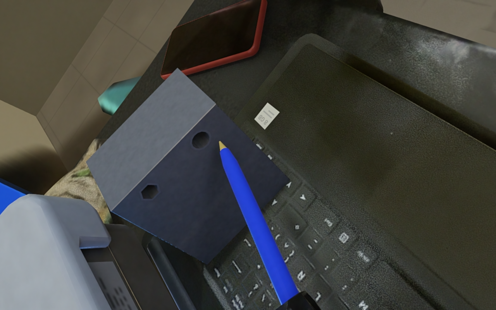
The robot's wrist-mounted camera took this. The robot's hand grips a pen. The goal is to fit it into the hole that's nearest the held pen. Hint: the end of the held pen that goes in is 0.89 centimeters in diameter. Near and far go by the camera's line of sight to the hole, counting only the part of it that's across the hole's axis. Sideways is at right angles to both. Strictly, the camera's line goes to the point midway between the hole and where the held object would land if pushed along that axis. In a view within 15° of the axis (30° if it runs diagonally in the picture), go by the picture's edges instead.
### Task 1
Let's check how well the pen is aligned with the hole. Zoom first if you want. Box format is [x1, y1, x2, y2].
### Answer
[190, 70, 290, 170]
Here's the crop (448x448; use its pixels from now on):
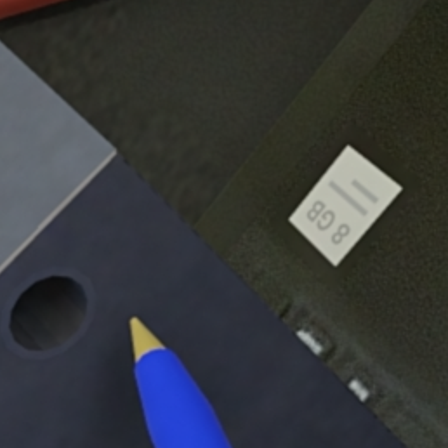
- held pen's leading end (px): (134,320)
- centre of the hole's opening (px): (48,313)
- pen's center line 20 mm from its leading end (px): (175,413)
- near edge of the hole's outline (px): (25,289)
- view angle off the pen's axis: 40°
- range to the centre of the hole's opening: 28.0 cm
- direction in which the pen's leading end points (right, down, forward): [-0.30, -0.61, 0.73]
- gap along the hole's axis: 10.3 mm
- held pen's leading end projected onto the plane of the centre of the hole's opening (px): (99,284)
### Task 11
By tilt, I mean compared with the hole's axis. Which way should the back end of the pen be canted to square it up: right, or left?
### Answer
It should be canted right.
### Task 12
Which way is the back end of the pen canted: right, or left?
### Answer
It's canted left.
